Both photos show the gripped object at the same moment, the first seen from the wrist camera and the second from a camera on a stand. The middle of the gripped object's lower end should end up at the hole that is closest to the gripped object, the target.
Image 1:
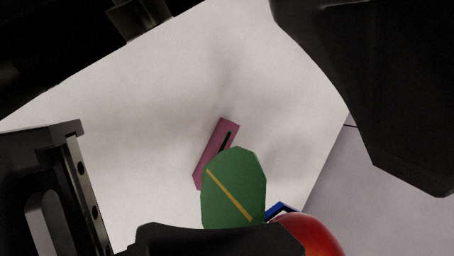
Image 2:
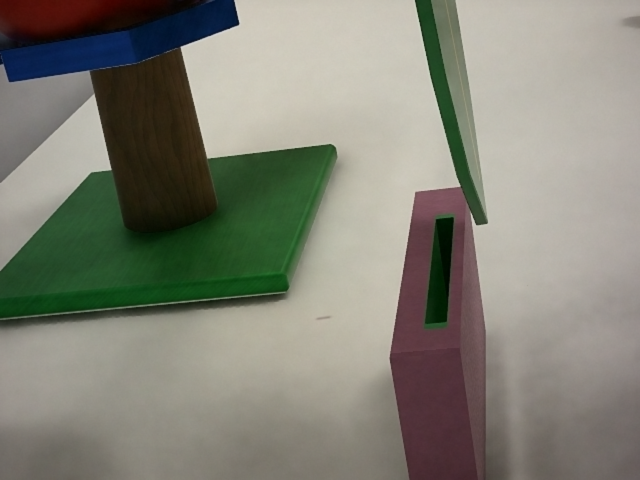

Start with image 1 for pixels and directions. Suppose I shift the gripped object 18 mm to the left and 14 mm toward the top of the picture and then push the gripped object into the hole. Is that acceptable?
Not yet. That move goes the wrong way. Swing the gripped object's tail end 5° to the left, pivoting on its leading end. Move the gripped object 18 mm to the right and 14 mm toward the top of the picture. Then push it straight in.

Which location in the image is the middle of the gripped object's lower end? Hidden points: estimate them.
(204, 166)

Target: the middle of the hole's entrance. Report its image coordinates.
(219, 153)

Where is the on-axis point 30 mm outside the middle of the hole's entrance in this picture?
(227, 161)

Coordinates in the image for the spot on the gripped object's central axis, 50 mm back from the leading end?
(220, 183)

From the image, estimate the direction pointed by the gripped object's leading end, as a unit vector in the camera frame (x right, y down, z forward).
[-0.39, -0.13, 0.91]

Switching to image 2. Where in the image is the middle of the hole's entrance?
(440, 265)

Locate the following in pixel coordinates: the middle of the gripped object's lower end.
(482, 224)

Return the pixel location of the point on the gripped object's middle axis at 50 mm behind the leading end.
(444, 27)

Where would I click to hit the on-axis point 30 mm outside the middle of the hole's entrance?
(423, 140)

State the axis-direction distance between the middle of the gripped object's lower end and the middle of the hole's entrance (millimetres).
0 mm

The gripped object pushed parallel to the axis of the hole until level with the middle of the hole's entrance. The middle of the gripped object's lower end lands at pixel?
(482, 225)

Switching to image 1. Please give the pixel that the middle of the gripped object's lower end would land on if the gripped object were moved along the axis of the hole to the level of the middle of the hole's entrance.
(204, 166)
